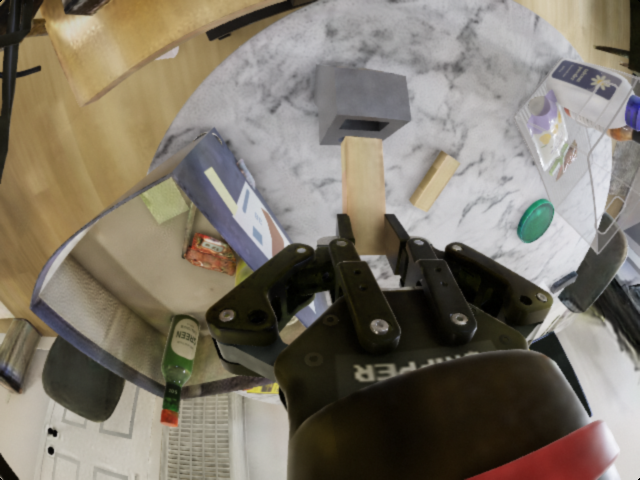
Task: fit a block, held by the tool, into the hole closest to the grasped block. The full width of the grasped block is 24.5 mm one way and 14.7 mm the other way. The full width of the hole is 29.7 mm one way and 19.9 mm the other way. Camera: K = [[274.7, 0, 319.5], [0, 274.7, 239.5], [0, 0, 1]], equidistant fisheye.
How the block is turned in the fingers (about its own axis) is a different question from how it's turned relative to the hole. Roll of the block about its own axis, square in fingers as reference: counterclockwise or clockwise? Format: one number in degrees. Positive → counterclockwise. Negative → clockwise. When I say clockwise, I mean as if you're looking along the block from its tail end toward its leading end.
-7
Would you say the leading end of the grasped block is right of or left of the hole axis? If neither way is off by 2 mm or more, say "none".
Left
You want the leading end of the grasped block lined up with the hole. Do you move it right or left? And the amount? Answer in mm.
2 mm right
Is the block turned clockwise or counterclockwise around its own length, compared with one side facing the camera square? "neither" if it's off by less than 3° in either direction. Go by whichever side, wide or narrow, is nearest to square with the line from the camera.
Clockwise
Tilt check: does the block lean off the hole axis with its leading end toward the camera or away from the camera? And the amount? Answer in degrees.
6° away
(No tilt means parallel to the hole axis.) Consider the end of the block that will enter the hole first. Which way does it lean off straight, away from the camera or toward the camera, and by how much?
Away from the camera, 6°
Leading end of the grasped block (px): (361, 141)
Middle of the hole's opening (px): (363, 125)
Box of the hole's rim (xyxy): [338, 119, 390, 131]
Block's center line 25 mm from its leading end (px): (362, 177)
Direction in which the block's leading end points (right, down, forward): [-0.01, -1.00, 0.02]
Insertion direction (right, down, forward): [-0.03, -1.00, -0.07]
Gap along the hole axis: 11 mm
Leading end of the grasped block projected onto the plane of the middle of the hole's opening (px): (360, 125)
